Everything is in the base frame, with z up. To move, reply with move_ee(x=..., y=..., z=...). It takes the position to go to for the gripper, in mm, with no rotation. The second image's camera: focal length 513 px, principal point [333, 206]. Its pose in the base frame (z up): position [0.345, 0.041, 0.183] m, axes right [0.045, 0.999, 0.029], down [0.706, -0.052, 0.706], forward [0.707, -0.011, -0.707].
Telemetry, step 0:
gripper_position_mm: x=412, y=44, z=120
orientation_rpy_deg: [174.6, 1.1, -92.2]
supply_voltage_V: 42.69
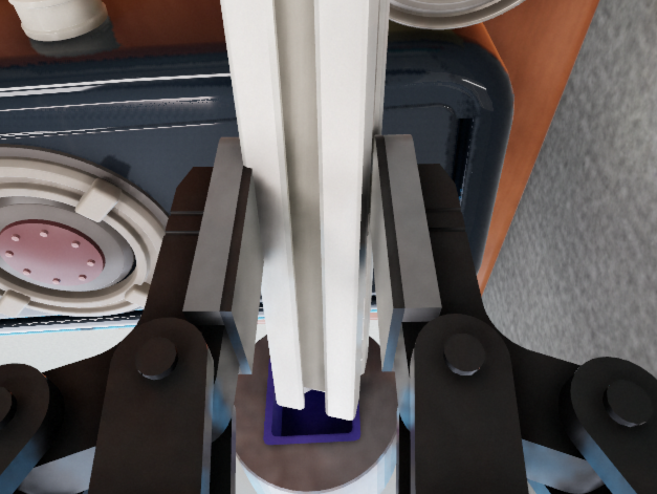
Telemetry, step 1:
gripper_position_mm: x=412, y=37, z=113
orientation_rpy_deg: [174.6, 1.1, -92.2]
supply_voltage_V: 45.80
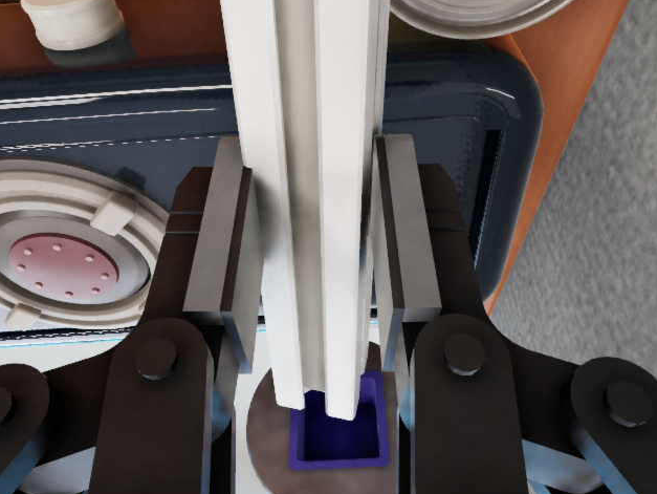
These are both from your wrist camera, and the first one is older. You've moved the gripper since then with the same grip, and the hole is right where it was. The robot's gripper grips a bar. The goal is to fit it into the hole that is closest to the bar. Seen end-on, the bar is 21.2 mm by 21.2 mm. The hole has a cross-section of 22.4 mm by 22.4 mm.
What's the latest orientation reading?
[174.6, 1.1, -92.2]

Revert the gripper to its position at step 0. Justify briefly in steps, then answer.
Now at x=412, y=37, z=113
Move by x=0, y=7, z=7
x: 412 + 0 = 412
y: 37 + 7 = 44
z: 113 + 7 = 120
Answer: move_ee(x=412, y=44, z=120)
